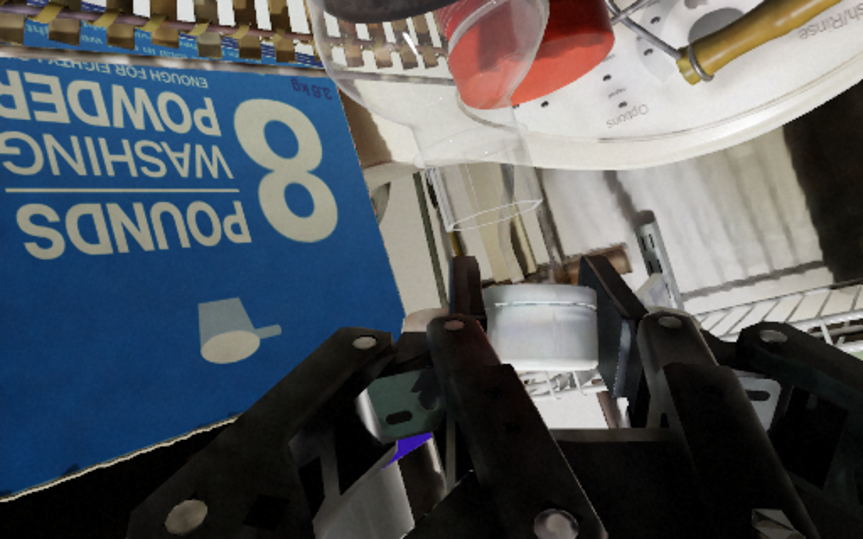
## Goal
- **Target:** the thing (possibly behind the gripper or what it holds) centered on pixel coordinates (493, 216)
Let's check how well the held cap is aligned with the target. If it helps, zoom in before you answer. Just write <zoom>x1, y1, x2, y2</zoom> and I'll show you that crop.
<zoom>330, 140, 640, 450</zoom>
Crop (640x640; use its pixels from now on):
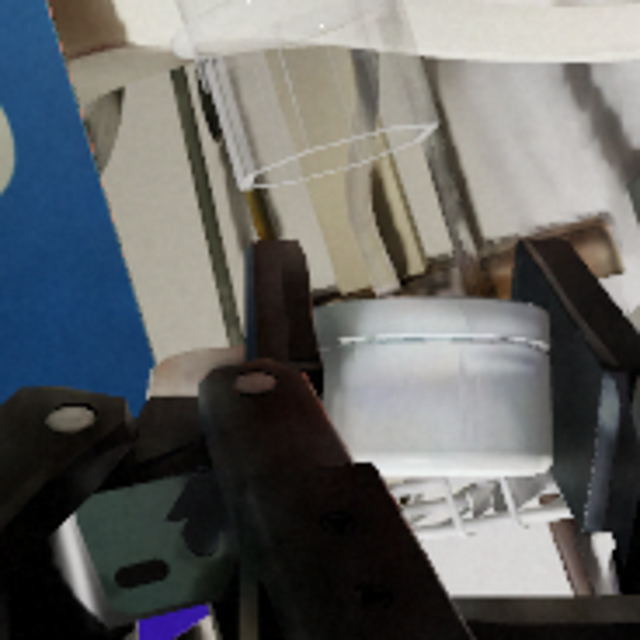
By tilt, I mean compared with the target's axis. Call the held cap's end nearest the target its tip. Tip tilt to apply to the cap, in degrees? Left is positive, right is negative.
+14°
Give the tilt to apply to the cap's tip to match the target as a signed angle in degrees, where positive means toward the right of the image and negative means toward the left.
-14°
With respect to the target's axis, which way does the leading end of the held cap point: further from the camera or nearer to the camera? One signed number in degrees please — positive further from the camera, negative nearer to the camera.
9
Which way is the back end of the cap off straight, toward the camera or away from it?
Toward the camera, by 9°.
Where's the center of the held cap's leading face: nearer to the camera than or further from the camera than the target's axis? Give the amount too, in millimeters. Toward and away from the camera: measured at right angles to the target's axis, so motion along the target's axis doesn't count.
Hard to tell from this view: probably between 9.0 mm nearer and 5.0 mm further. A closer look or another angle would help.
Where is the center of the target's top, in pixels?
(336,158)
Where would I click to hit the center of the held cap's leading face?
(421,317)
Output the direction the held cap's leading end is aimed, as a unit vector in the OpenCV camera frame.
[0.00, -0.98, 0.20]
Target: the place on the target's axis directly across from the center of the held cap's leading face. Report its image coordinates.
(386,327)
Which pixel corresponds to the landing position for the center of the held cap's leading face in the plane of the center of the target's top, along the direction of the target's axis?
(371,150)
